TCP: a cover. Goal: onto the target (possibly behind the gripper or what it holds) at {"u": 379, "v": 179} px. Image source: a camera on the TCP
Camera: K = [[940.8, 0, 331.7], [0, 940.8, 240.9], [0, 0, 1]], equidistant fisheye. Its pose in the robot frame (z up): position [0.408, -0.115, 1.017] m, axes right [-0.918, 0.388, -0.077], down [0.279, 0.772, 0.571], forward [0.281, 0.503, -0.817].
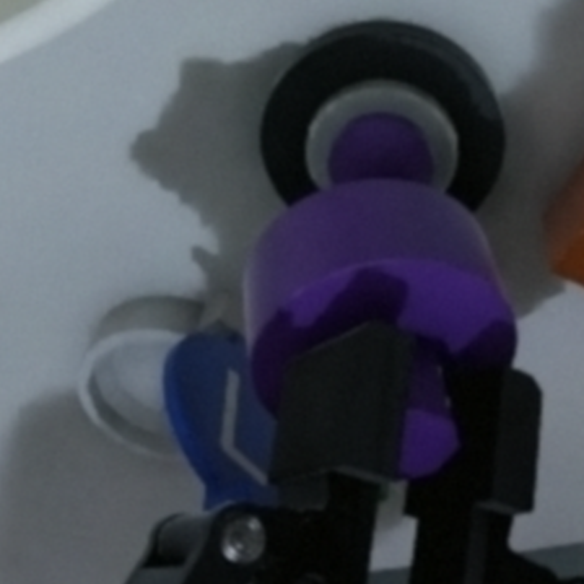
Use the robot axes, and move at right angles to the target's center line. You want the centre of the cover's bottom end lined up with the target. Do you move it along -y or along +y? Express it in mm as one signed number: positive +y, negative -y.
2.3

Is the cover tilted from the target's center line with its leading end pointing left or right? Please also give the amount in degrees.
Left, 11.0°

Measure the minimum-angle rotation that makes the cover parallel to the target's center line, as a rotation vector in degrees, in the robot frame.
[8, 8, 0]

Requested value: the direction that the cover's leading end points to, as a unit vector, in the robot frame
[0.14, -0.14, -0.98]

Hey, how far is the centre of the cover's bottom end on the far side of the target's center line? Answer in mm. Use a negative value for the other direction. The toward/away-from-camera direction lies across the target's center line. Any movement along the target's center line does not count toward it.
-2.2

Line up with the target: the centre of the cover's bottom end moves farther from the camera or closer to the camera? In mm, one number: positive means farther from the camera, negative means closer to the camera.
2.2

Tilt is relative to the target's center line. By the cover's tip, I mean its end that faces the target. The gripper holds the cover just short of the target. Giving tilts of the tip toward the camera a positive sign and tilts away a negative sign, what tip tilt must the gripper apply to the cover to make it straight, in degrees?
-4.0°
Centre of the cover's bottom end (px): (367,279)
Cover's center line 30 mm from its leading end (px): (400,431)
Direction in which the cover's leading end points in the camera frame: [-0.11, -0.63, 0.77]
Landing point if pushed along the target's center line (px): (376,168)
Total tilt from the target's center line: 11.7°
